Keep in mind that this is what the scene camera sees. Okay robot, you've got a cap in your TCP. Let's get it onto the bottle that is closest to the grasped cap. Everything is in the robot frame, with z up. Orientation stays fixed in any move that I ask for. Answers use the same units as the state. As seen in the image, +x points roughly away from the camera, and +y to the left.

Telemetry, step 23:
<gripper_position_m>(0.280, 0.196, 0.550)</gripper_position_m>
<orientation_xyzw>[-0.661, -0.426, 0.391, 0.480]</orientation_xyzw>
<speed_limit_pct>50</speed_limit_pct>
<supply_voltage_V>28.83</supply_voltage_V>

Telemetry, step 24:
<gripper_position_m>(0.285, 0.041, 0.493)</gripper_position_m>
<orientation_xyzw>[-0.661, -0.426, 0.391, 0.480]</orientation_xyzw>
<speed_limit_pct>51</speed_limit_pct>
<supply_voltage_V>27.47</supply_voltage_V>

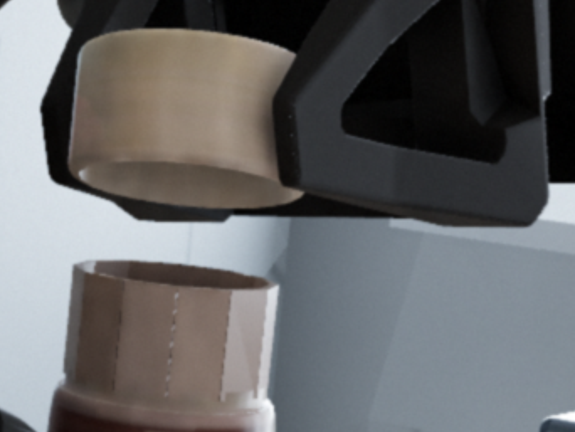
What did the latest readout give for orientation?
[-0.661, -0.426, 0.391, 0.480]
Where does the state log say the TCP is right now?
(0.285, 0.041, 0.493)
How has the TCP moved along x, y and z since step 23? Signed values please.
(0.005, -0.155, -0.057)
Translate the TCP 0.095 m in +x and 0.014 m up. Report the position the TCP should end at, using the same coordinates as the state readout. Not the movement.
(0.380, 0.041, 0.507)
